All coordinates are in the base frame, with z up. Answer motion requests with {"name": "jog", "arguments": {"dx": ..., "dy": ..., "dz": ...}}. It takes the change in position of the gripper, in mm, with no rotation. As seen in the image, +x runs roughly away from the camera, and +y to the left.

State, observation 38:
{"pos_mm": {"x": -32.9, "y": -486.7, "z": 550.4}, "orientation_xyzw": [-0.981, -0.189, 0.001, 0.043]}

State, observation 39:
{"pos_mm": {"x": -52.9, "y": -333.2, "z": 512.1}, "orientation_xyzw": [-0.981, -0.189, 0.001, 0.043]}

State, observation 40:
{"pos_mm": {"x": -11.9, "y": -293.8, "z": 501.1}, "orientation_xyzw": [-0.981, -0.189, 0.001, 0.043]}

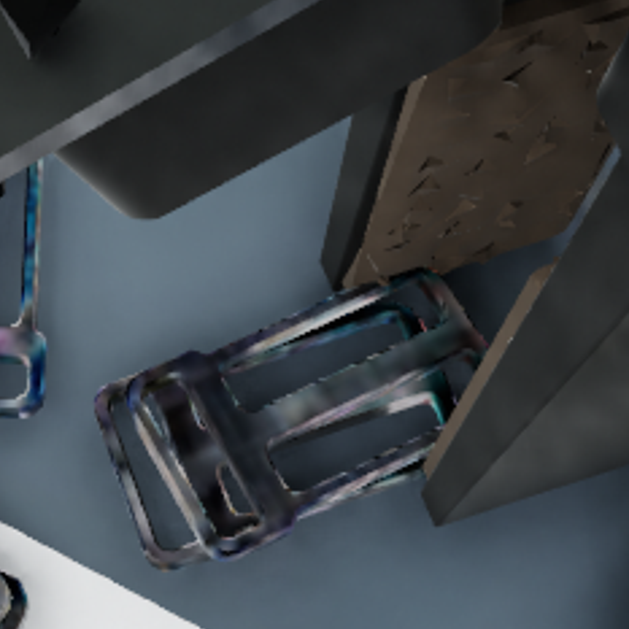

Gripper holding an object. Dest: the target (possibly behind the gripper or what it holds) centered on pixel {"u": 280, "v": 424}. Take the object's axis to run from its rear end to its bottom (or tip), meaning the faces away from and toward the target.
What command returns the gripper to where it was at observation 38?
{"name": "jog", "arguments": {"dx": -21.0, "dy": -192.9, "dz": 49.3}}
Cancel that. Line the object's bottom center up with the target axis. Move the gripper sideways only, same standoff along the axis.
{"name": "jog", "arguments": {"dx": -1.4, "dy": 3.8, "dz": 0.0}}
